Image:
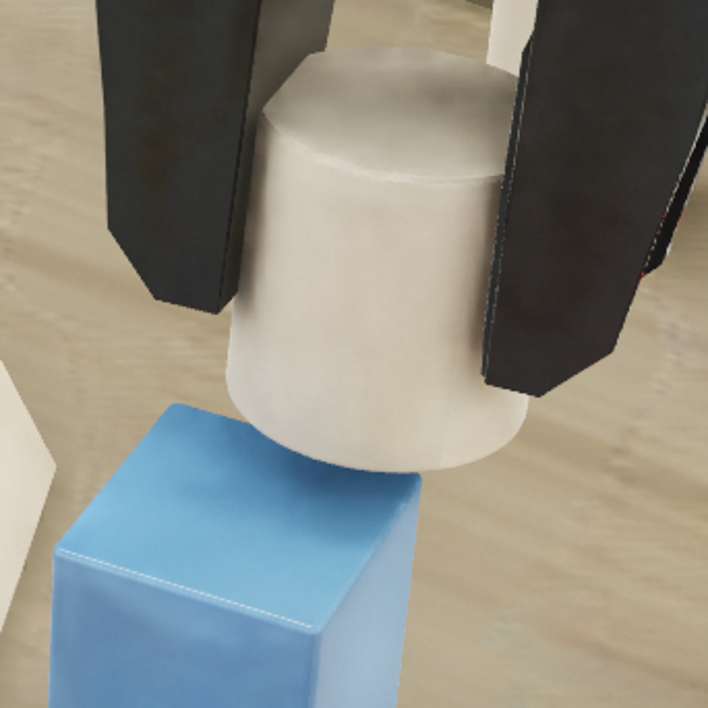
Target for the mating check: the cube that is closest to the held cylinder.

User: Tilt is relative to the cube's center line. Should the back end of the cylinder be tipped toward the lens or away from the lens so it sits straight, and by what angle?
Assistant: Toward the lens, 4°
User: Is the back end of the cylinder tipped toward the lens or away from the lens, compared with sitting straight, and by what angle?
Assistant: Away from the lens, 4°
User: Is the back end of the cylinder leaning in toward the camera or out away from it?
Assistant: away
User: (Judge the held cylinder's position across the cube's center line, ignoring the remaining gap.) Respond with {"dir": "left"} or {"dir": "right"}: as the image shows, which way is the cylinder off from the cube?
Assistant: {"dir": "right"}
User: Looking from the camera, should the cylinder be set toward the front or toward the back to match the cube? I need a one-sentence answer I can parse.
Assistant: It should be set toward the front.
